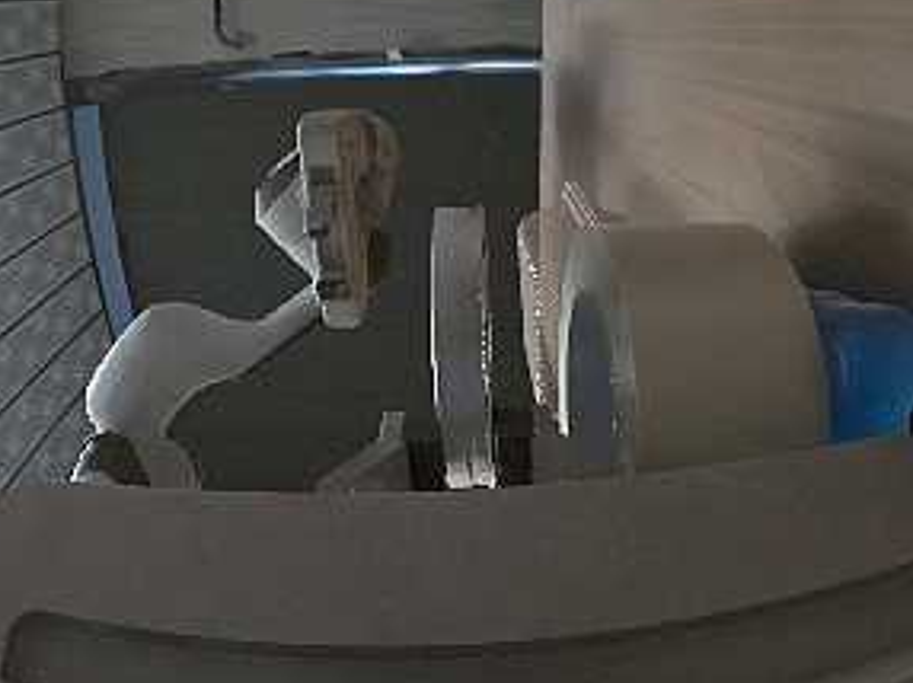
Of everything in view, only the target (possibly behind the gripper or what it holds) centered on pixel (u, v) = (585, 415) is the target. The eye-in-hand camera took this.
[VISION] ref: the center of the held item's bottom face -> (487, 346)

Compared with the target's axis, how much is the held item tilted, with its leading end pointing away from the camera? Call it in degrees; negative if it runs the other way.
0
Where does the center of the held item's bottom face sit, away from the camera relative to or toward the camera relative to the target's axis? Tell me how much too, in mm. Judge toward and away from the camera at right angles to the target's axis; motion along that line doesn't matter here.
Unclear from this view: probably between 3.0 mm toward and 18.0 mm away. I'd look again from closer, or from another side.
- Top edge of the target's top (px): (576, 228)
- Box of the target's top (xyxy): [557, 222, 634, 607]
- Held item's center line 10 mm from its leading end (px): (454, 347)
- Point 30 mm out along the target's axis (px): (486, 420)
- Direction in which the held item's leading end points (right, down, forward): [1.00, -0.04, 0.07]
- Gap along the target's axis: 28.9 mm
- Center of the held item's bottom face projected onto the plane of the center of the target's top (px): (582, 342)
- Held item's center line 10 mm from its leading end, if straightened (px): (454, 346)
